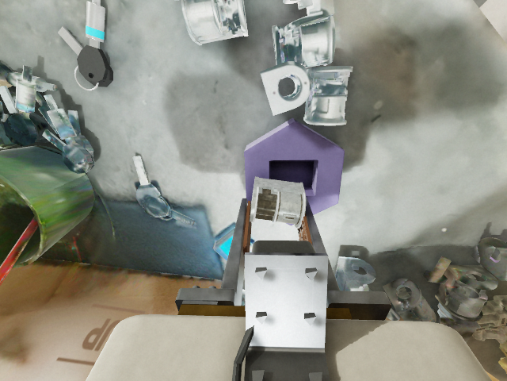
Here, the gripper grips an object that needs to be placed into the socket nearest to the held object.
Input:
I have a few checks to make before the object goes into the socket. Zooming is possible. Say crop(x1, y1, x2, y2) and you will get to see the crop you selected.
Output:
crop(180, 90, 340, 250)
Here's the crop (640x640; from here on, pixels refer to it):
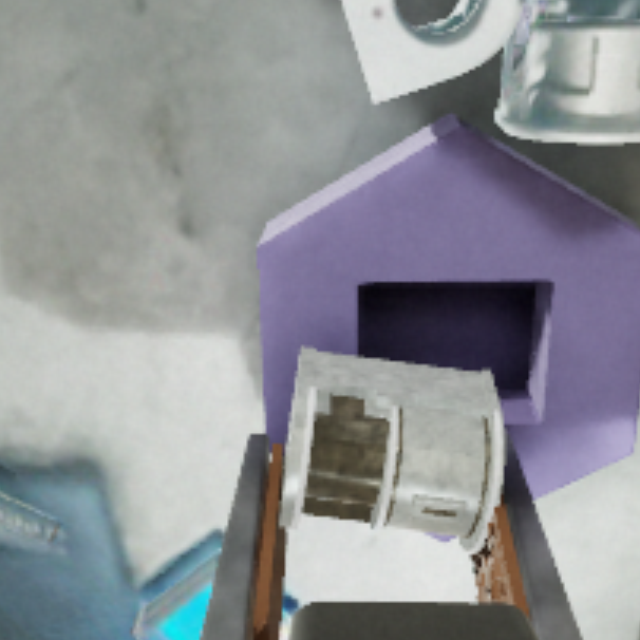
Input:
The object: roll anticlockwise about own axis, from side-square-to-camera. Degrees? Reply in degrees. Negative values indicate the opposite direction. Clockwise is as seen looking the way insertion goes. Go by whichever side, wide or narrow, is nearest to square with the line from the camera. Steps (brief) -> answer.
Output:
Across its leading end, its midline runs from (291, 407) to (474, 431)
Square to the camera, that would run from (291, 424) to (476, 413)
So it's rolled about 13° clockwise
Final answer: -13
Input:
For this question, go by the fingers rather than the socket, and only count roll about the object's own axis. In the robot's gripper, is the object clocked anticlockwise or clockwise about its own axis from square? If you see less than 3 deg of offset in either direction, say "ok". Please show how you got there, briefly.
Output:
Across its leading end, its midline runs from (291, 407) to (474, 431)
Square in the fingers, that would run from (291, 419) to (476, 419)
So it's rolled about 9° clockwise
Final answer: clockwise
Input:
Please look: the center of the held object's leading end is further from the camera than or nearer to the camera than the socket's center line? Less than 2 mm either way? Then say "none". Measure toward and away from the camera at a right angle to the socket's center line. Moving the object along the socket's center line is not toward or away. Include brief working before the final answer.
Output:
Leading end at (383, 419), socket at (451, 354)
Gap along the axis ≈ 5.9 mm
Pushed straight in, it lands at (382, 407)
Its miss has a component of 42.9 px further from the camera
Scale that way ≈ 4.61 px/mm
Offset = 42.9 / 4.61 = 9.3 mm
Final answer: further
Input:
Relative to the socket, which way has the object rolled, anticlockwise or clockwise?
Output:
clockwise
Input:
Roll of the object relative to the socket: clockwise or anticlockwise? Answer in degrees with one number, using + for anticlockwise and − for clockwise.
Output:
-9
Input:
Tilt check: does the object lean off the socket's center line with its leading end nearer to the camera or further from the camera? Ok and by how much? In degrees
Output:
9 deg nearer
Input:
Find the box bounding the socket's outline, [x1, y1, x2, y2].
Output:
[356, 280, 554, 423]
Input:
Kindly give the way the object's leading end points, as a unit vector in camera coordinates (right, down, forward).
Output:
[0.05, -0.53, 0.85]
